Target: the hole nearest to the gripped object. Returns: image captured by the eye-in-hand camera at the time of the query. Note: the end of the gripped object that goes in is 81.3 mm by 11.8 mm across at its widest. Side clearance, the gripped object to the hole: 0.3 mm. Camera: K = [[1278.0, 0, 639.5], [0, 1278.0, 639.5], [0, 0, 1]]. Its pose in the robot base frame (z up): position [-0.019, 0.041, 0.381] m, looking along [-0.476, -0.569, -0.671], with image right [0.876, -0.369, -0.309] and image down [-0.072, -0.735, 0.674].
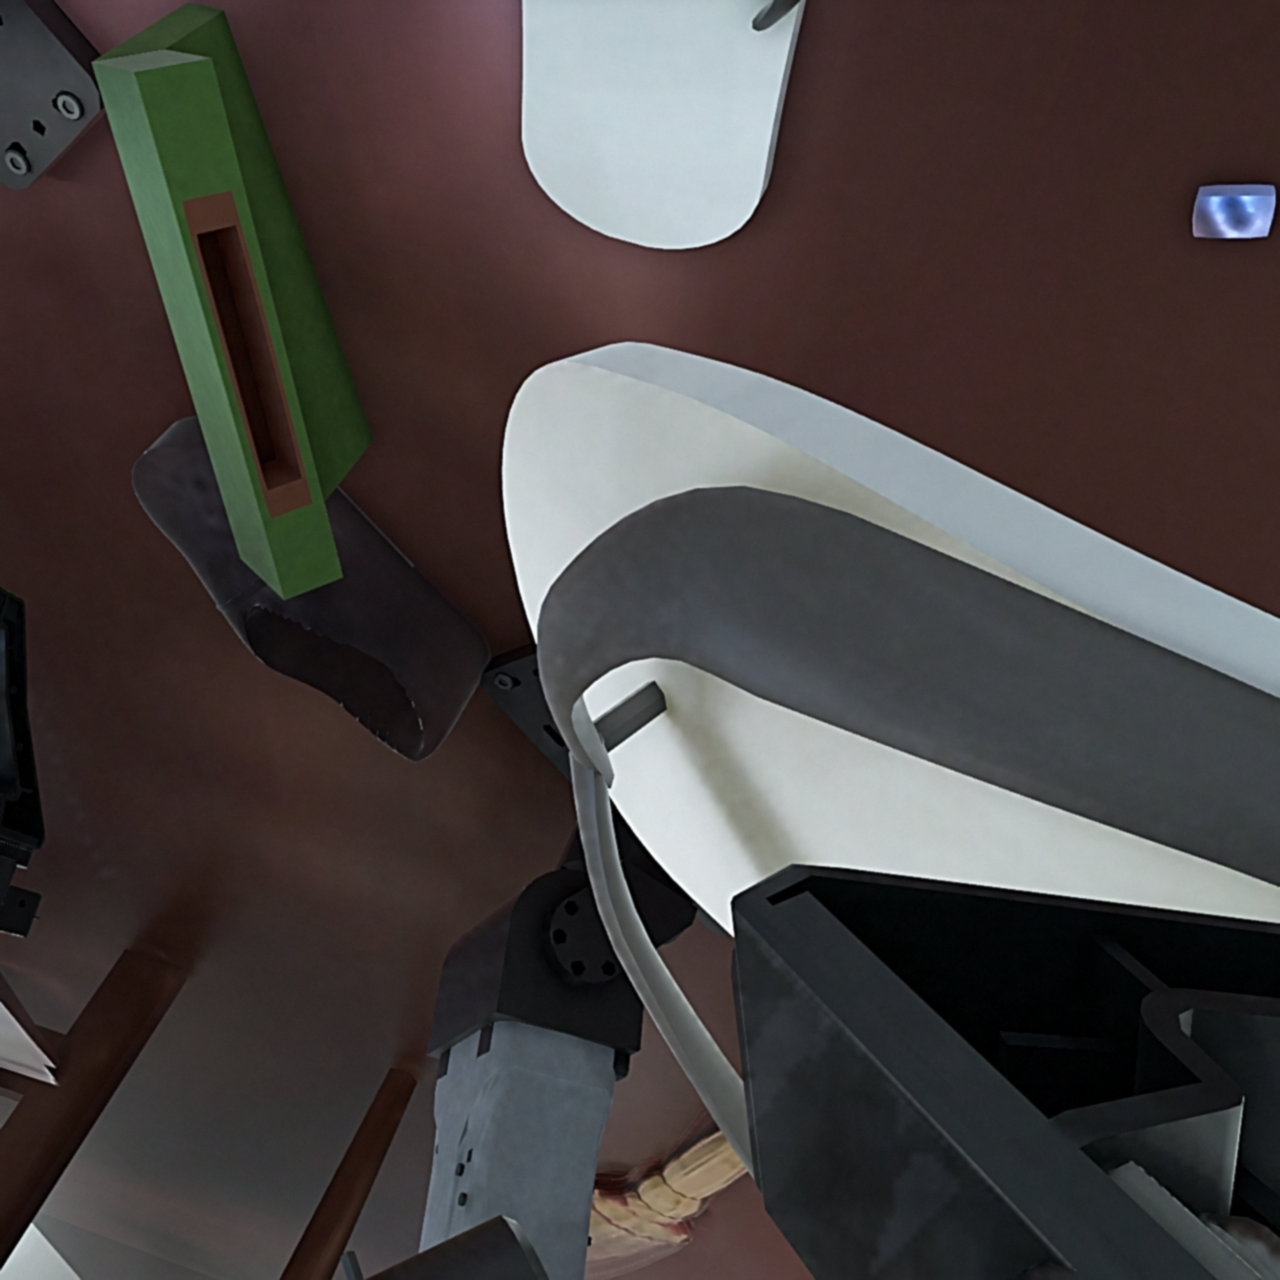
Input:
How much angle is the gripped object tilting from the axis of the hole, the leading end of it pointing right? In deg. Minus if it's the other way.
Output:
5
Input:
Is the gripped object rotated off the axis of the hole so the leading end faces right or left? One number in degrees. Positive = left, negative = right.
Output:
-5
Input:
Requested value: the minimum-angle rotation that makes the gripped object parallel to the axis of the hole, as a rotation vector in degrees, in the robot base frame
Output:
[4, 2, -6]
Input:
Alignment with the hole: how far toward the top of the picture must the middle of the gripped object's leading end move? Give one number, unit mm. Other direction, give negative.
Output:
-4.7
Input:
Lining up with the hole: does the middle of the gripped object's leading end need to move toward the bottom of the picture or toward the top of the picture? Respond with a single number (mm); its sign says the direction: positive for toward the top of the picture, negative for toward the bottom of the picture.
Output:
-4.7
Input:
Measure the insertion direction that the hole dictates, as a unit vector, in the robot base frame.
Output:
[-0.82, 0.09, -0.56]
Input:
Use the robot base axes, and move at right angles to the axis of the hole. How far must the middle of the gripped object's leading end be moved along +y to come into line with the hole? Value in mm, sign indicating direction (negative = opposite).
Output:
-7.7
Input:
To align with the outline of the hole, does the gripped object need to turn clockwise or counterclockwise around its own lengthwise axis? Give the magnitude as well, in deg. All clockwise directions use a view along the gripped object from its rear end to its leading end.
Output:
1° clockwise
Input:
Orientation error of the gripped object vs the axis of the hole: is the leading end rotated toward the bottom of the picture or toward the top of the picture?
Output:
Down
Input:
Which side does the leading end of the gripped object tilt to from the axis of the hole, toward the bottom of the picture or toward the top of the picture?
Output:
Down
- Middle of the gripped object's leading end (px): [539, 560]
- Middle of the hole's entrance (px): [252, 364]
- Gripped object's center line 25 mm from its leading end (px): [598, 596]
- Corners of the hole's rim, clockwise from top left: [195, 234], [236, 224], [302, 478], [267, 490]
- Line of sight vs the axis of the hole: 24°
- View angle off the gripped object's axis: 31°
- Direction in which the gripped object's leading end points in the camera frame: [-0.51, -0.32, 0.80]
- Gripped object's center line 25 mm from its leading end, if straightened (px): [609, 606]
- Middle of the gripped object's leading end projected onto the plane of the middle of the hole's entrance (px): [223, 353]
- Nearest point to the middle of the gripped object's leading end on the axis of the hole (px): [575, 570]
